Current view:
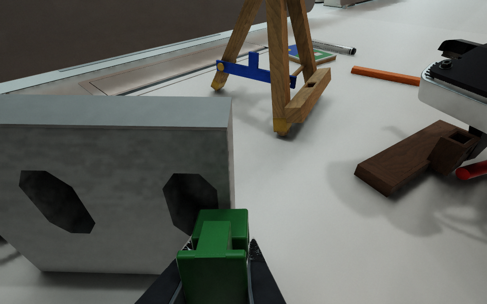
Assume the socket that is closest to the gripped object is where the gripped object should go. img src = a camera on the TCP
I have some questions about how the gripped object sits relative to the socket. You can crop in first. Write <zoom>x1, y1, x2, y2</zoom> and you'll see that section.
<zoom>120, 94, 330, 304</zoom>
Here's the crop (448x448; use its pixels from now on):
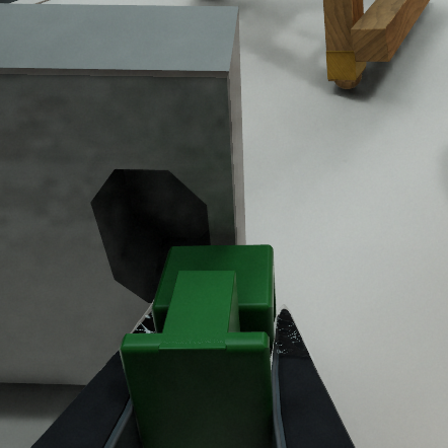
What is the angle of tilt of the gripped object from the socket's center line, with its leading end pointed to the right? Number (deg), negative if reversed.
3
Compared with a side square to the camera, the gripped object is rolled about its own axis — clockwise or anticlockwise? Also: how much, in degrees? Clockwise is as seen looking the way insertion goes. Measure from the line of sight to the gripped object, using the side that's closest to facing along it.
10 degrees anticlockwise
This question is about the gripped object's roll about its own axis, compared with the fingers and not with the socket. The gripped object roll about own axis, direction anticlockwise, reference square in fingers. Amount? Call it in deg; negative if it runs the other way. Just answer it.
3
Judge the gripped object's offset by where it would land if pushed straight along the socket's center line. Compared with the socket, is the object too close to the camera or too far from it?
Too far
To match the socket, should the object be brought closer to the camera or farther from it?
Closer
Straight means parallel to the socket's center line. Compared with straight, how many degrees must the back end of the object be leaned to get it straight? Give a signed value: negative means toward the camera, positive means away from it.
+13°
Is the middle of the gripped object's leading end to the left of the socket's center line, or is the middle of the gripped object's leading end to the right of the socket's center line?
right
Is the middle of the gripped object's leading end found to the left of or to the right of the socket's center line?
right
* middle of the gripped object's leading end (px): [226, 292]
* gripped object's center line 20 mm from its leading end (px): [215, 370]
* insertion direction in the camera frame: [0.03, -0.62, 0.78]
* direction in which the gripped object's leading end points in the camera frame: [0.03, -0.43, 0.90]
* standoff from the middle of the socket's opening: 5.3 mm
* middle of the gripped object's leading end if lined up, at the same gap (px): [152, 265]
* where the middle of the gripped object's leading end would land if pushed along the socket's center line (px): [228, 271]
